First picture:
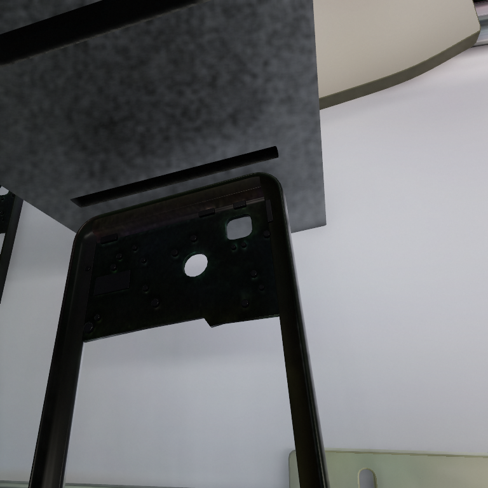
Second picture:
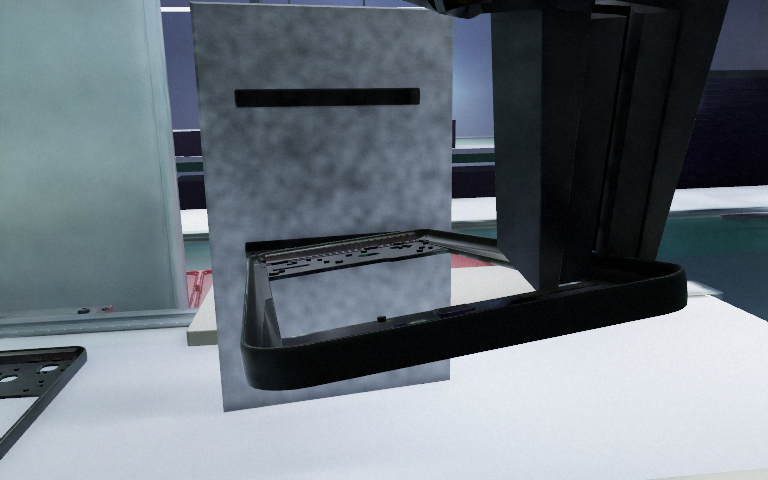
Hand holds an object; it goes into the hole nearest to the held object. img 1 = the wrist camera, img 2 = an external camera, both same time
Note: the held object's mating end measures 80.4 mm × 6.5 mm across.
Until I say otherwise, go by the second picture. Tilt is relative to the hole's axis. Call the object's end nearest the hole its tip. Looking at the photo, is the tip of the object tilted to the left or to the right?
To the right.

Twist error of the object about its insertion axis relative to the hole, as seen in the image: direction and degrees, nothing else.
counterclockwise 5°

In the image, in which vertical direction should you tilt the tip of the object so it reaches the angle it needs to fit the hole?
Up

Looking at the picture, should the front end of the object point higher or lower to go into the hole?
higher

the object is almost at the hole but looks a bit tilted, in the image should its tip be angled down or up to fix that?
its tip should be angled up.
